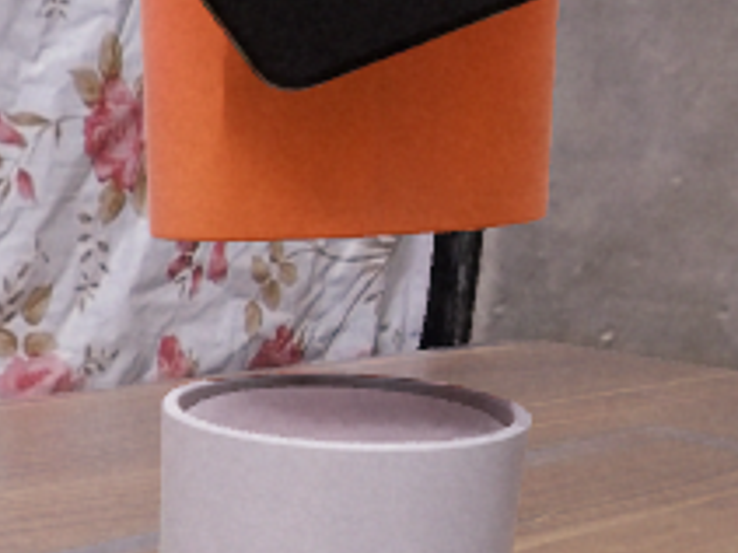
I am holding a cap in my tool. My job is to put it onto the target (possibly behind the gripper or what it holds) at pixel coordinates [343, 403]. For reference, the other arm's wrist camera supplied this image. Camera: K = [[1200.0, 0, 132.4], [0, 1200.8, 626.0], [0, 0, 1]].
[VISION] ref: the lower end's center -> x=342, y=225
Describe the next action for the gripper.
Swing the cap's back end 4.1 degrees to the right, pivoting on its lower end. Move the cap 1 mm to the right and 8 mm nearer to the camera. Then guide it straight on.
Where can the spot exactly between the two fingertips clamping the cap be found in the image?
x=222, y=57
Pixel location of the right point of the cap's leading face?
x=544, y=215
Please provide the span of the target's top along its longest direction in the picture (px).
366 px
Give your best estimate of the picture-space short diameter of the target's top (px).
71 px
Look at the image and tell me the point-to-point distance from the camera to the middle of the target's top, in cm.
8.4 cm
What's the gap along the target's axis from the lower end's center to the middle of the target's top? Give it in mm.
11 mm
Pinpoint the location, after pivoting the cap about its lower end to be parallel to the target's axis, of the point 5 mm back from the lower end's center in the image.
x=348, y=149
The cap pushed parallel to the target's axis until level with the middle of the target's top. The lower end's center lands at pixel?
x=330, y=382
